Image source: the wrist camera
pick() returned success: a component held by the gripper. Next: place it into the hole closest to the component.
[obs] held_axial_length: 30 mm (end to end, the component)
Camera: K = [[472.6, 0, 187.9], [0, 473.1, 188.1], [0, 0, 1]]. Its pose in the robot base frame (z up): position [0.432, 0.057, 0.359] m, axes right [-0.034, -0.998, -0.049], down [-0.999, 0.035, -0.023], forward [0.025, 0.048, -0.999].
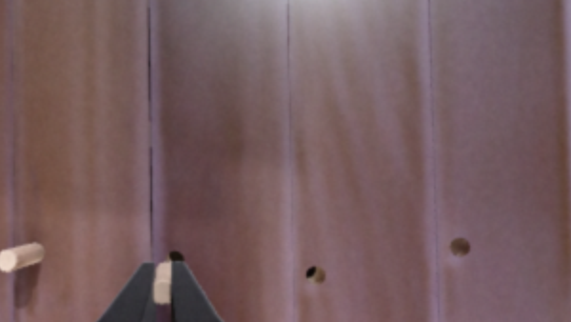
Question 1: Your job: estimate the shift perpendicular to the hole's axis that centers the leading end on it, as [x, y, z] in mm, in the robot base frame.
[2.8, -2.5, 0.0]

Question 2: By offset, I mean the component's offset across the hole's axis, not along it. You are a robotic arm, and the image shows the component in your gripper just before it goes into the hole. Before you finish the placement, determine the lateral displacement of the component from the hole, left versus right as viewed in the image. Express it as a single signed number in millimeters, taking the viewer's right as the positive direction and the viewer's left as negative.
-2 mm

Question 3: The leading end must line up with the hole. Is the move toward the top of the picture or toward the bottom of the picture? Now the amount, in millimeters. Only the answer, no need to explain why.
3 mm up

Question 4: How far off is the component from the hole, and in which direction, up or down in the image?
3 mm down

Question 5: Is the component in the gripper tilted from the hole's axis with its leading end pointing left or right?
left

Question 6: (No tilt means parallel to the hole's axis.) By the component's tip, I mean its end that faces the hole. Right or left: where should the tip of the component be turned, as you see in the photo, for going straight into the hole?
right

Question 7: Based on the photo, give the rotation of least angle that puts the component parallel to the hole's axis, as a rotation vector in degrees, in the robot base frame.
[-4, 0, 0]
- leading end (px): (165, 271)
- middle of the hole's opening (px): (174, 260)
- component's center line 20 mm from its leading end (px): (163, 284)
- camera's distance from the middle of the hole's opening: 13.7 cm
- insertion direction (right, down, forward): [0.05, 0.02, 1.00]
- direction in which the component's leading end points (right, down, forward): [-0.03, 0.02, 1.00]

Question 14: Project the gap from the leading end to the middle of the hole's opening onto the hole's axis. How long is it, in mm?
Can't tell exactly from nearly end-on: roughly 0 to 11 mm. A look from the side would help.
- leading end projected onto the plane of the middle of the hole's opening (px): (166, 270)
